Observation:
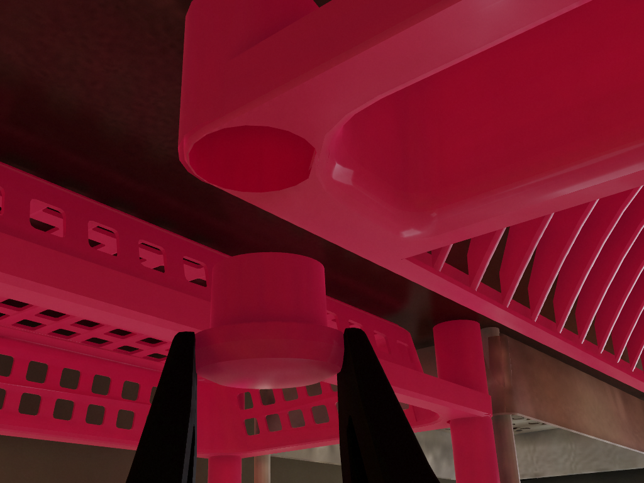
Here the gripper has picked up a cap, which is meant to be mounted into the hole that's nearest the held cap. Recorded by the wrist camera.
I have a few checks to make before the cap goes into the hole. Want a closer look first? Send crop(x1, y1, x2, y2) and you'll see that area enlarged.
crop(100, 60, 490, 450)
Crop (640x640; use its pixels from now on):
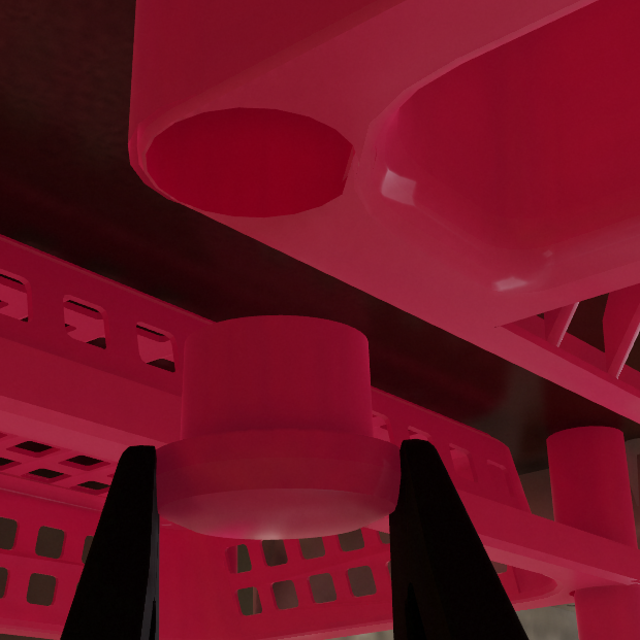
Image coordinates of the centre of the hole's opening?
(253, 166)
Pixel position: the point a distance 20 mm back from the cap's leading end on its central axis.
(277, 511)
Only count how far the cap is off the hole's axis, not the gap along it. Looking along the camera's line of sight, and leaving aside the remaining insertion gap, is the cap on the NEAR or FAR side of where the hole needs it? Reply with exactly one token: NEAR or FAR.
FAR
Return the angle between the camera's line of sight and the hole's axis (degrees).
60 deg
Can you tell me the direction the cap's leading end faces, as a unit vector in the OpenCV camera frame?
[-0.03, -0.94, 0.35]
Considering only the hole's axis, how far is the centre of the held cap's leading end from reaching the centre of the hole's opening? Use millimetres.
15.1 mm
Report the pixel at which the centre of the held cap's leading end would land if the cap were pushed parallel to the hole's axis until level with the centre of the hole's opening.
(276, 233)
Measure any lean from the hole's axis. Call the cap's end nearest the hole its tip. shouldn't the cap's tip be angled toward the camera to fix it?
no
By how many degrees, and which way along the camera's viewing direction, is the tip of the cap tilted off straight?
4° toward the camera
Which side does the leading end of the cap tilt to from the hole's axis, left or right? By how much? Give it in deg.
0 deg
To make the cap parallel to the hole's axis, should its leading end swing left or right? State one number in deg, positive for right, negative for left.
0
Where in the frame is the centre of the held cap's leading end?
(276, 345)
